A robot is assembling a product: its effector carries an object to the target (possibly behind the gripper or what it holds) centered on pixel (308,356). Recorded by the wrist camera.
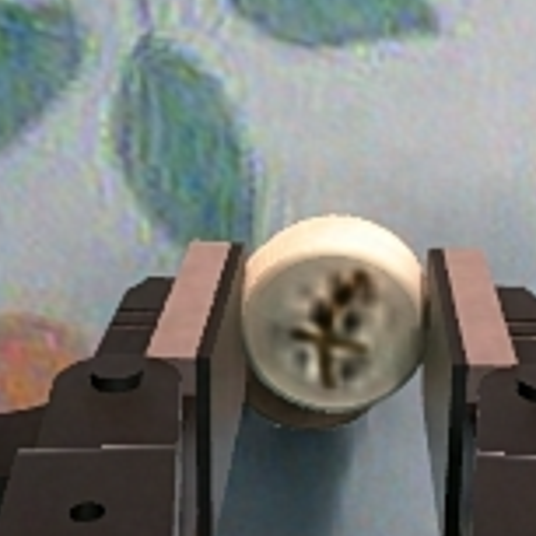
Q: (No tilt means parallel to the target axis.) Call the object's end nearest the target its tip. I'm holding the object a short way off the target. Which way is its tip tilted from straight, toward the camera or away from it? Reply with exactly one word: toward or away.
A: toward

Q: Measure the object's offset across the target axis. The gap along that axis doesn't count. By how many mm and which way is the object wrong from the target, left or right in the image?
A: 2.6 mm right

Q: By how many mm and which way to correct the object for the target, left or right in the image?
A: 2.6 mm left

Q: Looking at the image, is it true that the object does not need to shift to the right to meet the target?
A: Yes

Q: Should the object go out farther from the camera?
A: Yes

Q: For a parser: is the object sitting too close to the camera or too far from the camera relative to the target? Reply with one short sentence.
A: It is too close to the camera.

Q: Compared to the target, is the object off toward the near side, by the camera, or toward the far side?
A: Toward the near side, 10.6 mm.
